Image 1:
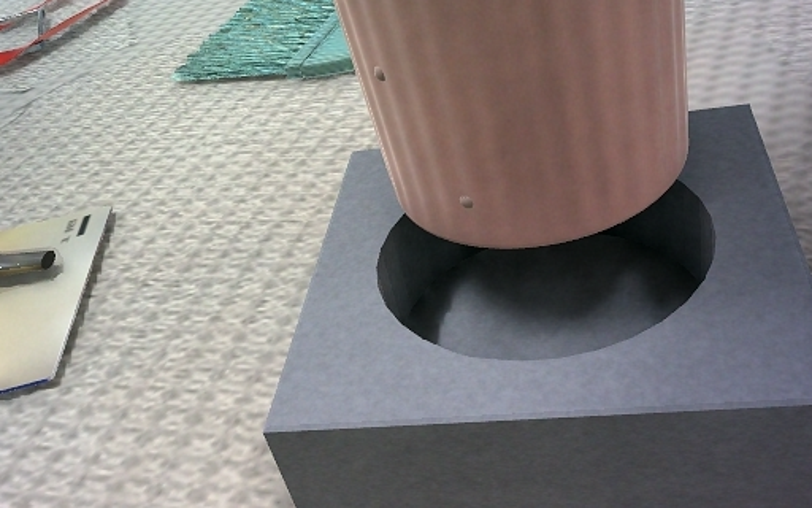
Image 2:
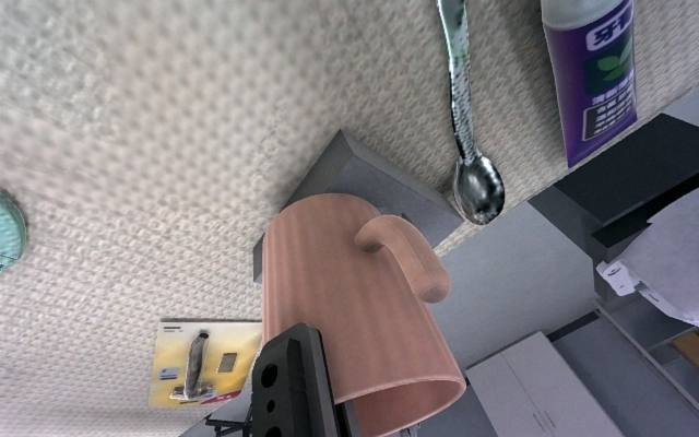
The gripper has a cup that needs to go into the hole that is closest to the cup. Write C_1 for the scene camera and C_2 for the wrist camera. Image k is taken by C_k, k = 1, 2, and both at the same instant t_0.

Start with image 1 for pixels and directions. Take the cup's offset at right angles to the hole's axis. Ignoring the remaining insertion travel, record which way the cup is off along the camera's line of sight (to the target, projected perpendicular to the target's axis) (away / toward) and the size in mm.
Away, 32.4 mm
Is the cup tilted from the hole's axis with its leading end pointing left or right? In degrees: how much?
Right, 2 degrees
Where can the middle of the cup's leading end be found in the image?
(537, 163)
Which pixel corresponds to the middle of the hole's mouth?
(538, 242)
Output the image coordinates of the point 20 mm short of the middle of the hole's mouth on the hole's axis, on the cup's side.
(527, 169)
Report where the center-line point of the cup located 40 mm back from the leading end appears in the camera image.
(511, 18)
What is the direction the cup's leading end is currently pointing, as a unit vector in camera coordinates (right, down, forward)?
[0.23, 0.79, 0.57]
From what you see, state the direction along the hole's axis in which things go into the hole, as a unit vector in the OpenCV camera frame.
[0.21, 0.79, 0.58]
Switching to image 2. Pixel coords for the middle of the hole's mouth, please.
(363, 251)
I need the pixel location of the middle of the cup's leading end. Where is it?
(325, 239)
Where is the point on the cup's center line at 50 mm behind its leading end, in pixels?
(343, 311)
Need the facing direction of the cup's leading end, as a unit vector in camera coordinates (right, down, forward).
[-0.23, -0.67, 0.70]
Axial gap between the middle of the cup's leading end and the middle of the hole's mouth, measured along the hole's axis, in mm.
1.1 mm
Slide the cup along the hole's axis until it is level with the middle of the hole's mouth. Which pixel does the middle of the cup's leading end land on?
(325, 238)
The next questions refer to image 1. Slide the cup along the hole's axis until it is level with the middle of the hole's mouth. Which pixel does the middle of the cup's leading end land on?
(538, 167)
